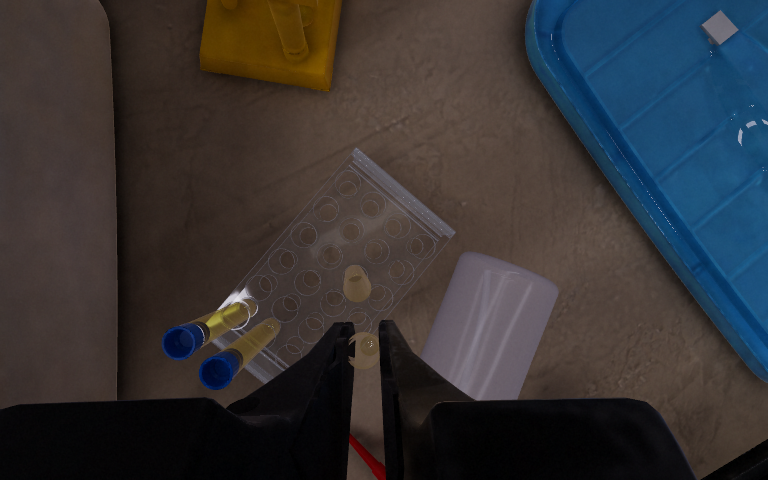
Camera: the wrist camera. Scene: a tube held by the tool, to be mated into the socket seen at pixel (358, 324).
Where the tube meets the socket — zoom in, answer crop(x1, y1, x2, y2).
crop(320, 280, 440, 400)
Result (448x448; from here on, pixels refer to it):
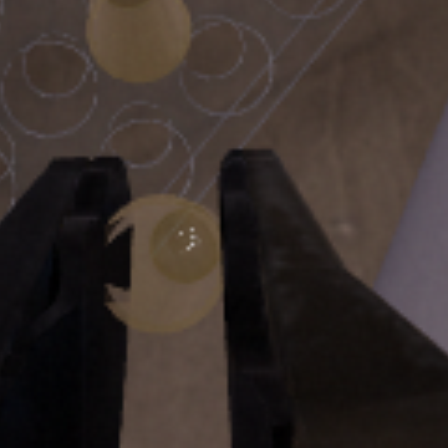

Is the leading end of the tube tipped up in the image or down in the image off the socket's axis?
down

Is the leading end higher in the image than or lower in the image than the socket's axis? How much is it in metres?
lower, 0.0085 m

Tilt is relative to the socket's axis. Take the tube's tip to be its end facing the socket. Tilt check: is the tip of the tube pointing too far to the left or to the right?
right
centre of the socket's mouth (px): [144, 167]
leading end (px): [186, 244]
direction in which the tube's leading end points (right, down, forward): [0.00, 0.24, 0.97]
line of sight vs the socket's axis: 12 degrees
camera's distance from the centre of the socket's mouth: 21.9 cm
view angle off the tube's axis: 2 degrees
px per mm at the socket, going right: 6.8

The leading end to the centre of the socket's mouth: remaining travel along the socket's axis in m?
Can't tell exactly when looking along the axis: about 0.0020 to 0.0250 m. A side view would settle it.
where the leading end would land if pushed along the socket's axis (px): [182, 225]
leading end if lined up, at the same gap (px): [147, 184]
